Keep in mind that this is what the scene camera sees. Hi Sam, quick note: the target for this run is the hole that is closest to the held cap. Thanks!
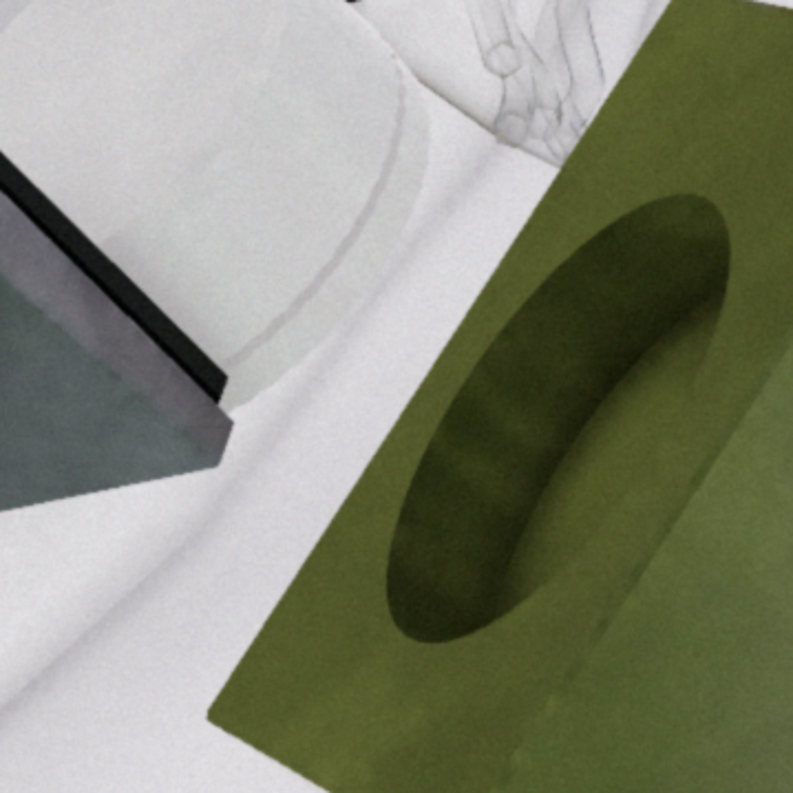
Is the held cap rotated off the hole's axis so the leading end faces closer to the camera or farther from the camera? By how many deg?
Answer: farther, 12°

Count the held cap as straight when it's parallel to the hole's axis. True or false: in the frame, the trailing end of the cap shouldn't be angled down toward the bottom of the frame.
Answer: False

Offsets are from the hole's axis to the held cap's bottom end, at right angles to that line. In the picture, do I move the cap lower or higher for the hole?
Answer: Move it higher in the picture.

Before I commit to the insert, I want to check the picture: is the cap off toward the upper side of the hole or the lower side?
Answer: It's off toward the lower side in the picture.

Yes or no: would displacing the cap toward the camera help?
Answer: No

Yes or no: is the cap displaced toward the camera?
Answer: Yes

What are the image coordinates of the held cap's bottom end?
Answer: [238, 245]

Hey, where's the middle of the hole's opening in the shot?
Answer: [555, 416]

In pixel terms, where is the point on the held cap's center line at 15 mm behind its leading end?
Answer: [115, 129]

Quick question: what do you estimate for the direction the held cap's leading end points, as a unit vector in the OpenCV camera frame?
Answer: [0.60, 0.59, 0.54]

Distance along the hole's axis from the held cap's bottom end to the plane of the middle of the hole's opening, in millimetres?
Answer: 31 mm

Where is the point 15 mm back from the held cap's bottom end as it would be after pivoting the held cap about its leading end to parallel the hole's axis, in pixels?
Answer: [87, 139]

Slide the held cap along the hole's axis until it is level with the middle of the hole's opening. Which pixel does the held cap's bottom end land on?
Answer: [538, 452]
